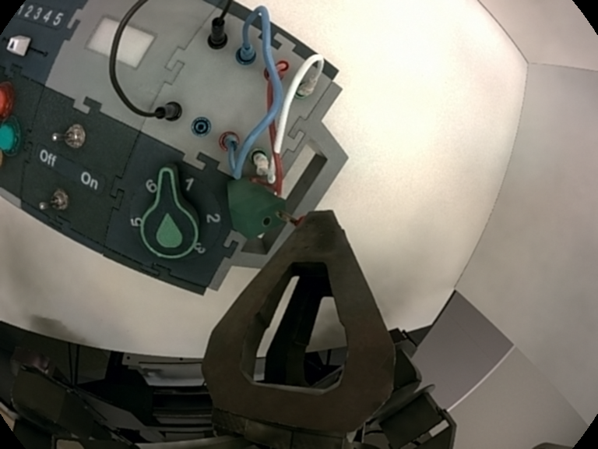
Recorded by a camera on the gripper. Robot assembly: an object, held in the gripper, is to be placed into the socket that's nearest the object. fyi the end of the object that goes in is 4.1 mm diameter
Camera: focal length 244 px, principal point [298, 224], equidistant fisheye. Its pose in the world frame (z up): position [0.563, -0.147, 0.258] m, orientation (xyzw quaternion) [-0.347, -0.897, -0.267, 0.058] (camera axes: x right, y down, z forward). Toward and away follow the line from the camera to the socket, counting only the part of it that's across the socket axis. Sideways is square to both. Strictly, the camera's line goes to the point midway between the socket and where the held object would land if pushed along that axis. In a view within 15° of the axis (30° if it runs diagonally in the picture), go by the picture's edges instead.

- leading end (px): [276, 211]
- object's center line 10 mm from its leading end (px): [289, 219]
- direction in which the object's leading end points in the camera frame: [-0.70, -0.41, 0.58]
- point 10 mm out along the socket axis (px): [278, 228]
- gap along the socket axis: 2.2 mm
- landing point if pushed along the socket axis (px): [273, 210]
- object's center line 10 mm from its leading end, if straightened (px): [289, 218]
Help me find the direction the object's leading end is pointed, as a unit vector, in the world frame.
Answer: [0.31, -0.37, -0.88]
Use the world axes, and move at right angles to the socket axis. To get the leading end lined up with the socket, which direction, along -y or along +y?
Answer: +y
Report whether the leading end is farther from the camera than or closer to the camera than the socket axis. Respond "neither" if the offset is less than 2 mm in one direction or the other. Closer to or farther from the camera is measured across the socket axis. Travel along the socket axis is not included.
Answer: neither
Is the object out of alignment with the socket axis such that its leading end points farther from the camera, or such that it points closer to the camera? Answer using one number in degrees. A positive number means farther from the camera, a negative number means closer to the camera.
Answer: -3
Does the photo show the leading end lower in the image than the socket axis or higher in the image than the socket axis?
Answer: higher
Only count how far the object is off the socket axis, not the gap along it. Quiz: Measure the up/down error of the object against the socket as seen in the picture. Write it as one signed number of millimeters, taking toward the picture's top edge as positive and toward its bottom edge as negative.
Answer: +6.9 mm
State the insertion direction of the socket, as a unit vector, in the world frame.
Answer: [0.32, -0.31, -0.90]
